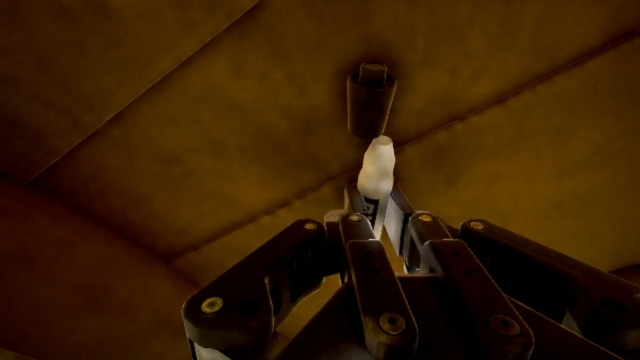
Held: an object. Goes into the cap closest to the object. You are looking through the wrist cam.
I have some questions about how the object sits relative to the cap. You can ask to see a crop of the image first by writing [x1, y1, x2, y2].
[320, 100, 450, 230]
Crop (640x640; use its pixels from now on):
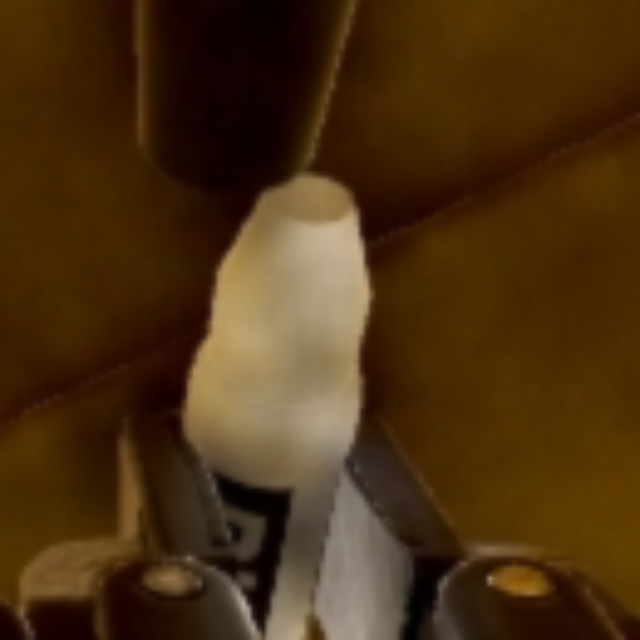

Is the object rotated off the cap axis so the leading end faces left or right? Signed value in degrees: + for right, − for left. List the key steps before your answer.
Leading end at (309, 198)
50 mm back along its center line: (241, 570)
If it were straight, that would be at (244, 573)
The difference has a component of 2.8 px left
At about 9.06 px/mm, that's 2.8 / 9.06 = 0.3 mm
Its back end leans asin(0.3 / 50) = 0° that way
So: 0

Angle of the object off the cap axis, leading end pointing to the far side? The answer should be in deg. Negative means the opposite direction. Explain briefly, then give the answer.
Leading end at (309, 198)
50 mm back along its center line: (241, 570)
If it were straight, that would be at (244, 573)
The difference has a component of 2.7 px to the far side
At about 6.52 px/mm, that's 2.7 / 6.52 = 0.4 mm
Its back end leans asin(0.4 / 50) = 0° that way
So: 0

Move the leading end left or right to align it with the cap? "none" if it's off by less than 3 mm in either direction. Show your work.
Leading end at (309, 198), cap at (225, 144)
Gap along the axis ≈ 5.3 mm
Pushed straight in, it lands at (318, 148)
Its miss has a component of 92.1 px right
Scale that way ≈ 11.46 px/mm
Offset = 92.1 / 11.46 = 8.0 mm
So: left
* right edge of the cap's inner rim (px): (309, 155)
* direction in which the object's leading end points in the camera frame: [0.02, -0.75, -0.66]
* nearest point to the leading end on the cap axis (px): (219, 195)
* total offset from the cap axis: 8.1 mm
